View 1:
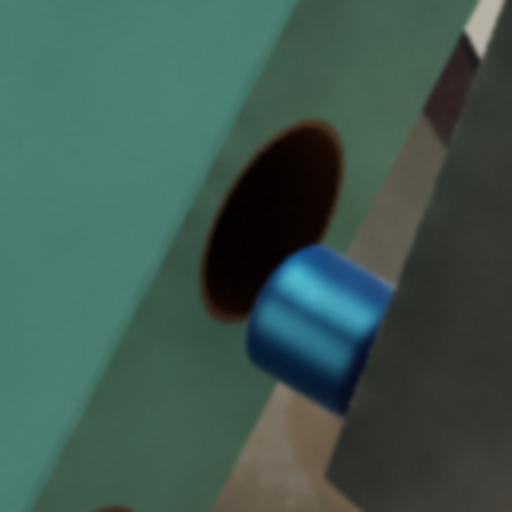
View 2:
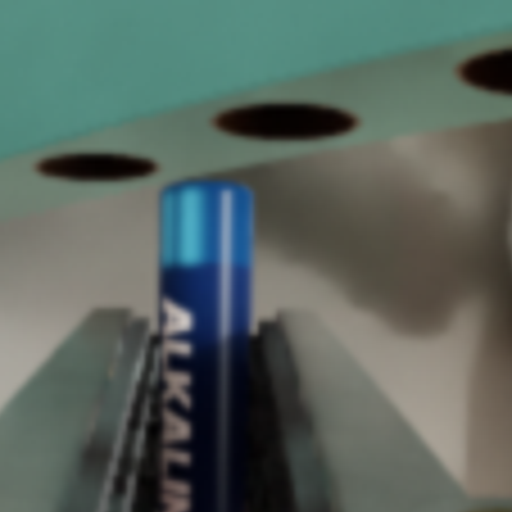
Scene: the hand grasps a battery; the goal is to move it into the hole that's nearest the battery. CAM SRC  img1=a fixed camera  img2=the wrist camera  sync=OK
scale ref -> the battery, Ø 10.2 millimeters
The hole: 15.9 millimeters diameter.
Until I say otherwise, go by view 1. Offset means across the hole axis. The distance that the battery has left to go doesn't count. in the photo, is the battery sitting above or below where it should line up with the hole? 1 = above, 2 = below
2

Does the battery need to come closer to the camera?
No.
